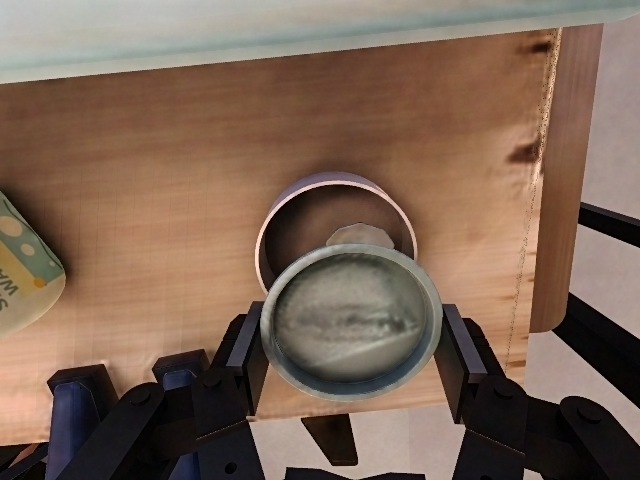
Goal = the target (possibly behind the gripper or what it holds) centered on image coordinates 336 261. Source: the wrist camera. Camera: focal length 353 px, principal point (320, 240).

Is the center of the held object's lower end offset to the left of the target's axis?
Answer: No

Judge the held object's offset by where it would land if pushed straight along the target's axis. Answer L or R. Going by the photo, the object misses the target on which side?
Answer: R

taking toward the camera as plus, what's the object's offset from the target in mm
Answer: -20.1 mm

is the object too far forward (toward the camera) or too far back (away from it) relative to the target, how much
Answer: too far back, 20.1 mm

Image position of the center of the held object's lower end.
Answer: (349, 317)

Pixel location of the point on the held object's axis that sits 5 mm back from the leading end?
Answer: (351, 324)

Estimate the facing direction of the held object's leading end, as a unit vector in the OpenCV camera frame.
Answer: [-0.04, -0.34, 0.94]

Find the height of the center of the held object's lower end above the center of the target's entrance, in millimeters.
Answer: 7.8

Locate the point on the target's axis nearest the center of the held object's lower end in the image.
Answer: (337, 269)

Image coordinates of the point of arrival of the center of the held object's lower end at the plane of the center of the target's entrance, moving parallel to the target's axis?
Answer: (347, 306)

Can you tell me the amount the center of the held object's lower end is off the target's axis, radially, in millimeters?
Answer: 20.1
